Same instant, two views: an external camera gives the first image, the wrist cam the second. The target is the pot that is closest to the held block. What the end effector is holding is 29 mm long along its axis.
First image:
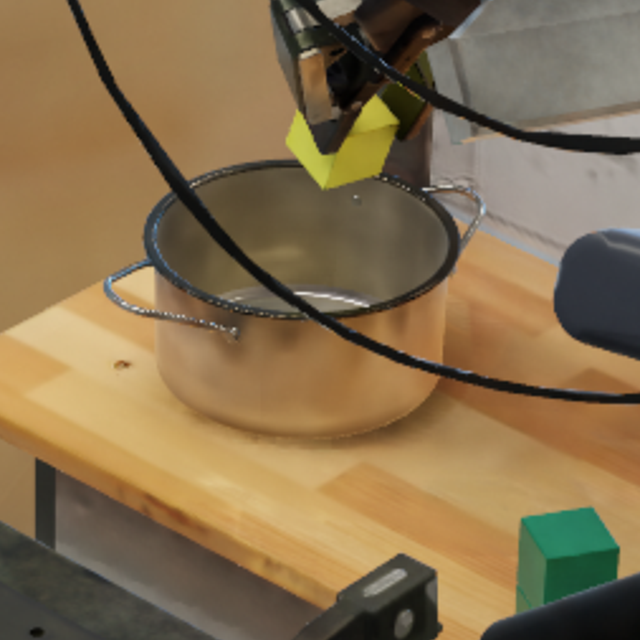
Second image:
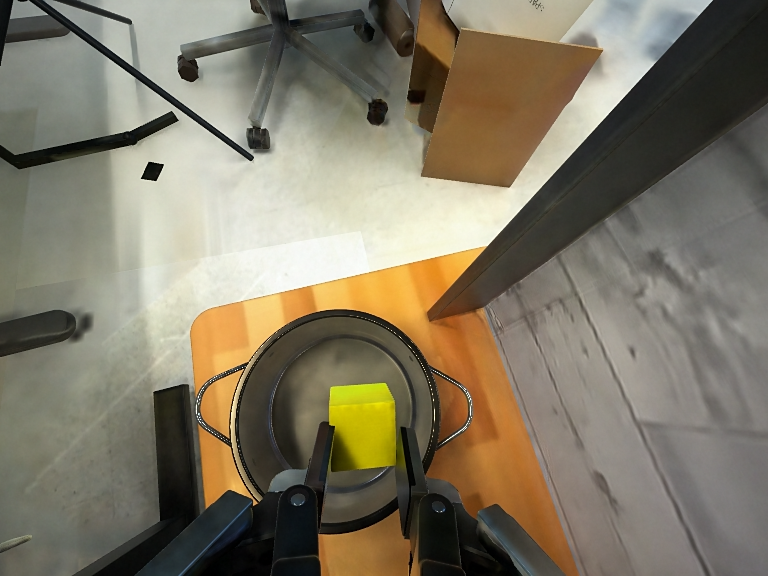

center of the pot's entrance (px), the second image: (337, 410)
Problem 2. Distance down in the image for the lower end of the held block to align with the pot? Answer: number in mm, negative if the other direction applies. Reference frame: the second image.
0.2
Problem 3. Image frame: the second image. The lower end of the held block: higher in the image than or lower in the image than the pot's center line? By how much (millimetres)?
0.2 mm higher
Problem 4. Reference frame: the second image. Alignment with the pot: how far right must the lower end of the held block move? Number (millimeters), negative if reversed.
-13.7
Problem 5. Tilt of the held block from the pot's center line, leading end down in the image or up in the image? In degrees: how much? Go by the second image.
19° up
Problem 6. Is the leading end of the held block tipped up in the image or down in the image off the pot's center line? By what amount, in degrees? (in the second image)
19° up
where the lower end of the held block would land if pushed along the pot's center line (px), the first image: (330, 226)
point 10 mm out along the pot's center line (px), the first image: (302, 213)
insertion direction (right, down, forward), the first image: [-0.03, 0.87, 0.49]
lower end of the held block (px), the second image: (359, 411)
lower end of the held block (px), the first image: (332, 158)
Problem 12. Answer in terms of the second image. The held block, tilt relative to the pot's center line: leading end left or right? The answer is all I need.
left
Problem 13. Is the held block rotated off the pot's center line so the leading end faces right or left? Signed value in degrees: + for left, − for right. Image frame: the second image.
4
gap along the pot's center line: 31.5 mm
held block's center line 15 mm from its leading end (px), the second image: (361, 423)
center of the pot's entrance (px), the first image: (302, 235)
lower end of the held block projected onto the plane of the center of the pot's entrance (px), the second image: (359, 409)
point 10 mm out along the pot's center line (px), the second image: (336, 410)
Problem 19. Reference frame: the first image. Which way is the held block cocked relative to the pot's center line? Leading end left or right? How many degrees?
14° left
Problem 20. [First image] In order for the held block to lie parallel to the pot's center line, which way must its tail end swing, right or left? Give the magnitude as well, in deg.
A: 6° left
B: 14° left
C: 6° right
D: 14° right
B
